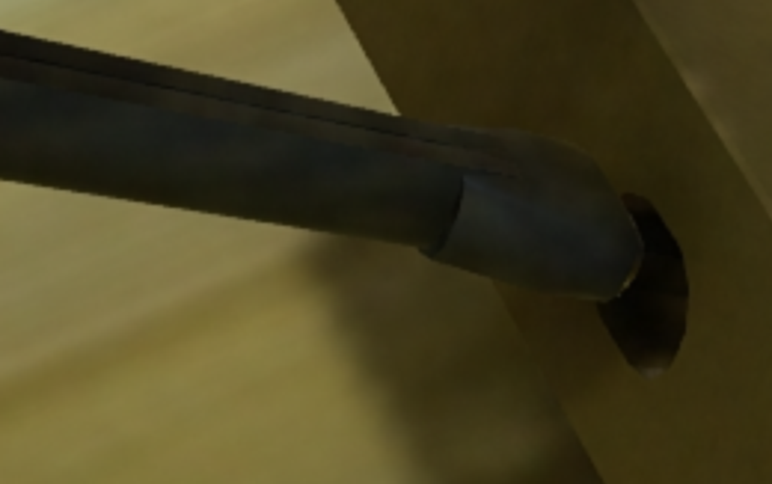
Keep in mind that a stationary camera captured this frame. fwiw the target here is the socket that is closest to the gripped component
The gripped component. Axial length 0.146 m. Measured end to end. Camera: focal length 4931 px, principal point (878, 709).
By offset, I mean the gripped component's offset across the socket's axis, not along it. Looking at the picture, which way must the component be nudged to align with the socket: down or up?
Down
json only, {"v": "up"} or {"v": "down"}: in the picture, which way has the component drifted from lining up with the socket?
{"v": "up"}
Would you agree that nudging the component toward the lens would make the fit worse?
Yes
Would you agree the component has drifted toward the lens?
Yes
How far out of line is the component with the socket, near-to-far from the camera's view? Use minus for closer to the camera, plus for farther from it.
-0.6 mm
